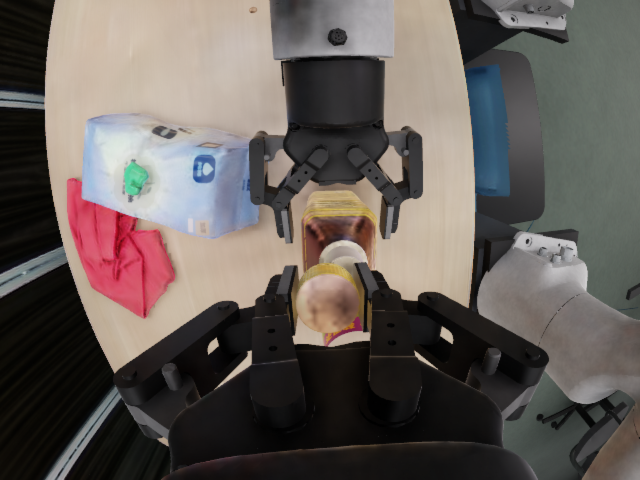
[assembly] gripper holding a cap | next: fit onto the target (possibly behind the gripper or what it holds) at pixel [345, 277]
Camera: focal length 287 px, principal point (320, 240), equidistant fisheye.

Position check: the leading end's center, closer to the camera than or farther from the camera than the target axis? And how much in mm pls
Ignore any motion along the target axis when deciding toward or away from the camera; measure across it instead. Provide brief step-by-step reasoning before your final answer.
Leading end at (326, 291), target at (345, 277)
Gap along the axis ≈ 10.4 mm
Pushed straight on, it lands at (326, 283)
Its miss has a component of 4.0 px farther from the camera
Scale that way ≈ 1.56 px/mm
Offset = 4.0 / 1.56 = 2.6 mm
Answer: farther, 2.6 mm
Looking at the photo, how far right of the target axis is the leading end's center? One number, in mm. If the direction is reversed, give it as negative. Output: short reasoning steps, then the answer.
Leading end at (326, 291), target at (345, 277)
Gap along the axis ≈ 10.4 mm
Pushed straight on, it lands at (326, 283)
Its miss has a component of 20.0 px left
Scale that way ≈ 1.72 px/mm
Offset = 20.0 / 1.72 = 11.6 mm
Answer: -11.6
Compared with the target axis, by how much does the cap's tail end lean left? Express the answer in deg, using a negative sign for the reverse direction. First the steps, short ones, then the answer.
Leading end at (326, 291)
20 mm back along its center line: (327, 303)
If it were straight, that would be at (327, 309)
The difference has a component of 1.1 px right
At about 2.06 px/mm, that's 1.1 / 2.06 = 0.5 mm
Its tail end leans asin(0.5 / 20) = 1° that way, so its leading end points left
Answer: -1
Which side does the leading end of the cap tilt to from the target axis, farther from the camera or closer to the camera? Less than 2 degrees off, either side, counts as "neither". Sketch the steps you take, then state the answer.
If it were straight, the cap would be seen about 26° from end-on
It's seen about 17° from end-on
Its tail end leans 26 - 17 = 9° closer to the camera, so its leading end points farther from the camera
Answer: farther
